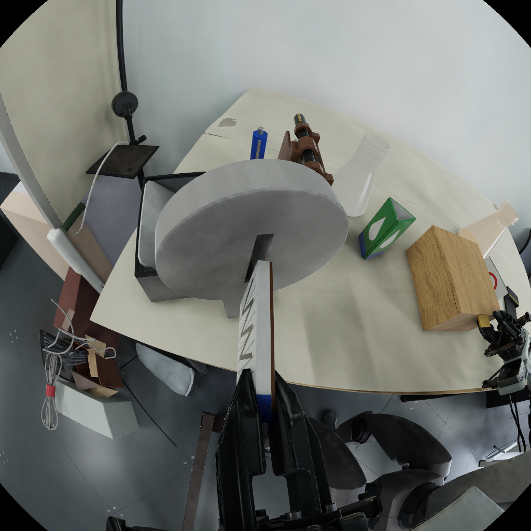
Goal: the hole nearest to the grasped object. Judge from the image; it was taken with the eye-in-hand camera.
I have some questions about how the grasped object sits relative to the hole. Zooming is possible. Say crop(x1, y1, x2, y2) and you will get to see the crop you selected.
crop(140, 150, 390, 400)
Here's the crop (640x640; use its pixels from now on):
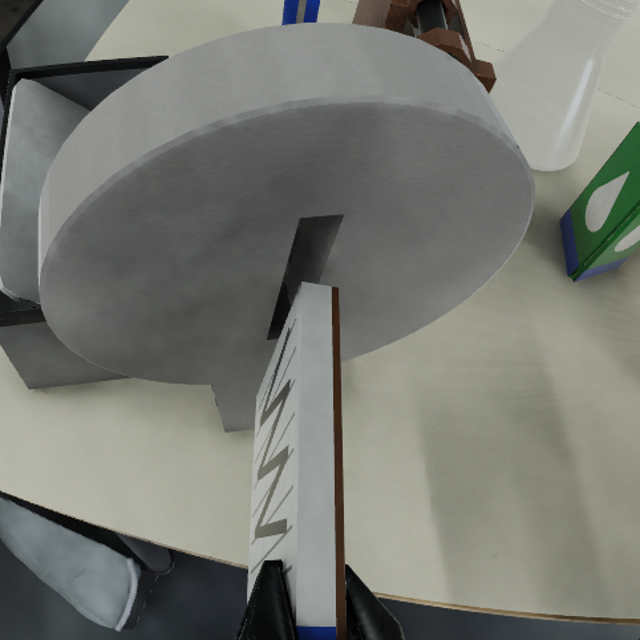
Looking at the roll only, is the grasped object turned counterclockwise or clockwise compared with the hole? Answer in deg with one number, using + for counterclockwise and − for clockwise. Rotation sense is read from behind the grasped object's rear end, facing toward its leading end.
-5
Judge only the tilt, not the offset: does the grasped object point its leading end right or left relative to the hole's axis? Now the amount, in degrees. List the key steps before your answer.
Leading end at (292, 349)
50 mm back along its center line: (287, 532)
If it were straight, that would be at (340, 532)
The difference has a component of 48.3 px left
At about 4.24 px/mm, that's 48.3 / 4.24 = 11.4 mm
Its rear end leans asin(11.4 / 50) = 13° that way, so its leading end points right
Answer: 13° right
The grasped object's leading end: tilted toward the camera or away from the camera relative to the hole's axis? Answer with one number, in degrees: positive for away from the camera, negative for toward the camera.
11
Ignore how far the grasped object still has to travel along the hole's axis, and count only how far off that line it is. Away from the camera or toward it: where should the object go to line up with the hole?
Toward it
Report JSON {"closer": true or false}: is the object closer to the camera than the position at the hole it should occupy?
{"closer": false}
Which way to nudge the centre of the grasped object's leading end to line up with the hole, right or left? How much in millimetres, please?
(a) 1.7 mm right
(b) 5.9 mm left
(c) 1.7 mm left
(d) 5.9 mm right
d
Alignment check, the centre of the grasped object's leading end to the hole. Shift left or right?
right
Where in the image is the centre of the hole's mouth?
(299, 286)
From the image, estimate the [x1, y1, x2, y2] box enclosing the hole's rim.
[266, 214, 344, 340]
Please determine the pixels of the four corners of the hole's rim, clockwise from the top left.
(299, 218), (344, 214), (299, 335), (266, 340)
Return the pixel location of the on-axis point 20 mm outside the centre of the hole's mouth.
(318, 359)
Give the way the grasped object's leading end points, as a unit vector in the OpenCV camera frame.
[0.00, -0.79, 0.61]
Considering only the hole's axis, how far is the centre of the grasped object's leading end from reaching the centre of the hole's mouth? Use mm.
9.2 mm
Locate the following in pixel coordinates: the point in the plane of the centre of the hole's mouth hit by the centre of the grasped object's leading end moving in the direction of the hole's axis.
(284, 319)
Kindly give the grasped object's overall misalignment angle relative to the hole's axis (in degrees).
17
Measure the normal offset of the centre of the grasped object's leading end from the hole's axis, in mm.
17.1
